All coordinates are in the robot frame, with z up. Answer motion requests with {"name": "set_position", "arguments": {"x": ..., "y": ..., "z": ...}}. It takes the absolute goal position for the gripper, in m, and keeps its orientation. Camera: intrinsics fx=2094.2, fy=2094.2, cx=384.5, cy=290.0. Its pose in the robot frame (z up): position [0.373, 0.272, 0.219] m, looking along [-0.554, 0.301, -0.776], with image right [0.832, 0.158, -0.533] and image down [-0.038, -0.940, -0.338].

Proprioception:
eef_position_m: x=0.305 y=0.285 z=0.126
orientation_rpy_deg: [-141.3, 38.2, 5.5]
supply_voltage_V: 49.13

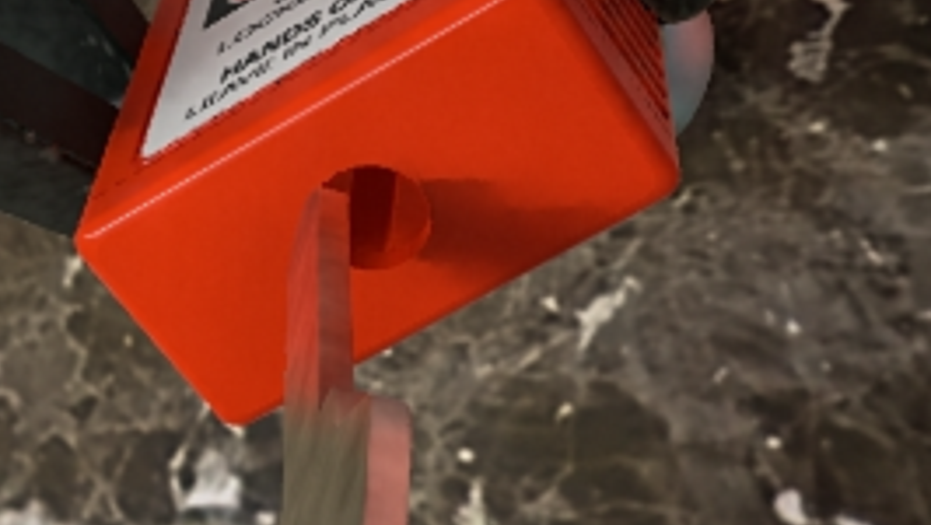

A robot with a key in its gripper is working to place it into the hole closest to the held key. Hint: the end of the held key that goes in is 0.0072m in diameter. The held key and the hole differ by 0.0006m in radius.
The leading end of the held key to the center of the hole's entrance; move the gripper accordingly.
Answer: {"name": "set_position", "arguments": {"x": 0.306, "y": 0.287, "z": 0.121}}
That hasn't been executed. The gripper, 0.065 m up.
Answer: {"name": "set_position", "arguments": {"x": 0.305, "y": 0.285, "z": 0.191}}
